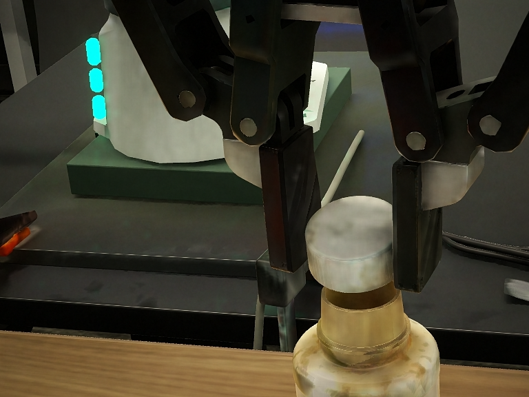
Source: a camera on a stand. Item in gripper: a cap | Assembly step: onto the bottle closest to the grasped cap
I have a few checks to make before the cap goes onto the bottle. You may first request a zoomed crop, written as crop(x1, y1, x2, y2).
crop(280, 190, 440, 350)
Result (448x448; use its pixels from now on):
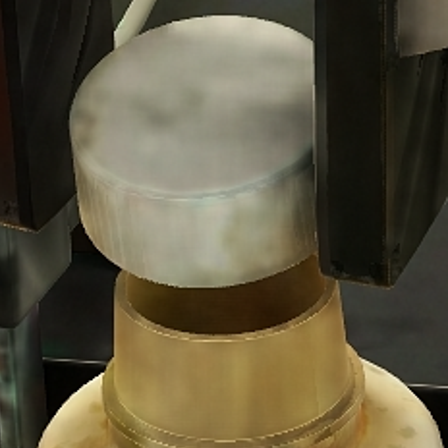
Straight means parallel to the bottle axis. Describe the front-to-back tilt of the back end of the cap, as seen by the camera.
Leaning toward the camera
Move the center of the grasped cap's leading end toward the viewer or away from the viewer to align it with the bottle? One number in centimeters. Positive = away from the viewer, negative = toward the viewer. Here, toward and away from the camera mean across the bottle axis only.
-0.18
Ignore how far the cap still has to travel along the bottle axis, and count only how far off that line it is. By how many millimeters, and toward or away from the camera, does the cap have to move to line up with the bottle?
1.8 mm toward the camera.
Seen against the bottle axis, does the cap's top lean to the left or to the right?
Left
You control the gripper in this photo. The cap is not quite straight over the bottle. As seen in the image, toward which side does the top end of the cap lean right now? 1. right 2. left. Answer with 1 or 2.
2
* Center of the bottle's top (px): [225, 280]
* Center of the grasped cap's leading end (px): [218, 190]
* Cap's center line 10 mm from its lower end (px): [205, 115]
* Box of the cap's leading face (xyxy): [79, 97, 360, 290]
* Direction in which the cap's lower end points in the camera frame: [0.18, 0.76, 0.62]
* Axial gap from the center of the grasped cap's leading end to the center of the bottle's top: 0.92 cm
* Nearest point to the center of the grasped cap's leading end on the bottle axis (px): [219, 199]
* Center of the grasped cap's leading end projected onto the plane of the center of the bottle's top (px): [224, 271]
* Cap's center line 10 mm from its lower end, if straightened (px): [212, 100]
